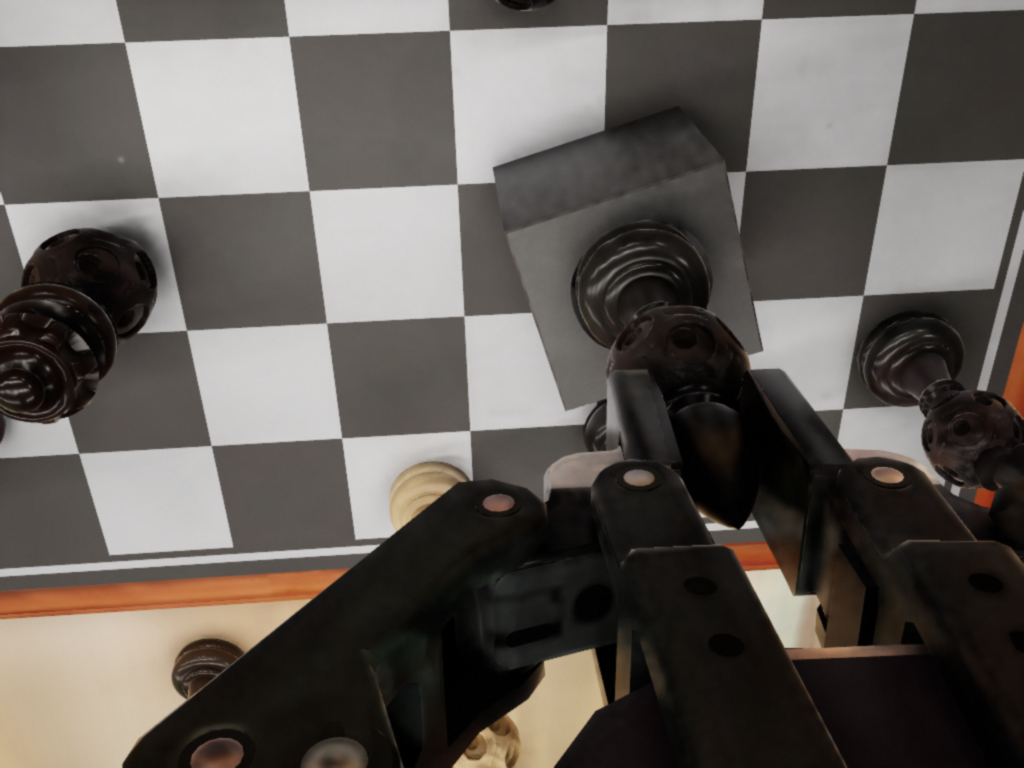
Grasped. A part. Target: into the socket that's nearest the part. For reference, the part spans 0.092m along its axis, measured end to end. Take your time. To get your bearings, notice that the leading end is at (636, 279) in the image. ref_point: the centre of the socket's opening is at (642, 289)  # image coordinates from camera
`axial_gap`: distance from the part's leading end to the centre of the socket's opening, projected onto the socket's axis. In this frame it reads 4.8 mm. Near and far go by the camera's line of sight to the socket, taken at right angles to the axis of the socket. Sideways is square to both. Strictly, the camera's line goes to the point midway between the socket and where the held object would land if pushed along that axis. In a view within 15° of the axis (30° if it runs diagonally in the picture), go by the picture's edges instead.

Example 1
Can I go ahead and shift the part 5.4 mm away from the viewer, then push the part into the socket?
Yes. It's already straight, so go ahead.
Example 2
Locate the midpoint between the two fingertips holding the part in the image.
(693, 419)
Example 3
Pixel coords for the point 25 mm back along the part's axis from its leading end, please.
(655, 328)
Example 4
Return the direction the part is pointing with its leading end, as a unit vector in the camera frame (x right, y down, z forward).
[-0.04, -0.50, 0.87]
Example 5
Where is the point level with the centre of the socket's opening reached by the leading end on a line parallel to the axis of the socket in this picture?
(633, 270)
